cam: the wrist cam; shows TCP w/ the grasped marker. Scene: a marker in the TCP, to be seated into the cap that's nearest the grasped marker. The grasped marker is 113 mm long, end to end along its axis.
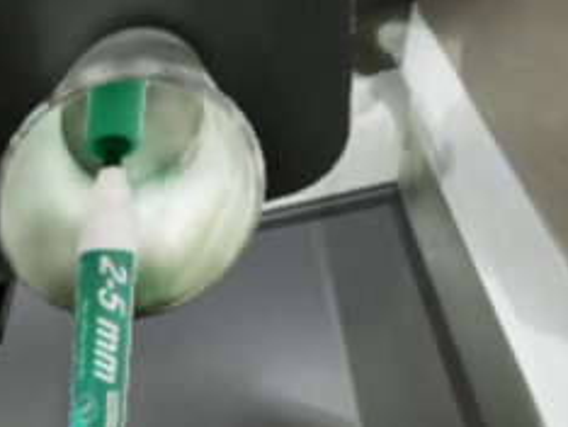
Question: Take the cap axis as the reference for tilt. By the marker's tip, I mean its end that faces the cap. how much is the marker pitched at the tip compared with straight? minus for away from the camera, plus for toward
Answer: +7°
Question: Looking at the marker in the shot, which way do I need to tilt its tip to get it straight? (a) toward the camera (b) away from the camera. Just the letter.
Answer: b
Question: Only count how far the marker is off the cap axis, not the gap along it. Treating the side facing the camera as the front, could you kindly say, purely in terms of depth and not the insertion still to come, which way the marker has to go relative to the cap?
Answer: Toward the back
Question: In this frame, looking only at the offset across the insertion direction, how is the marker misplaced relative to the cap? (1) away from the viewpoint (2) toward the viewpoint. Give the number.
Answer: 2
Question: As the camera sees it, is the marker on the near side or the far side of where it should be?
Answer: the near side
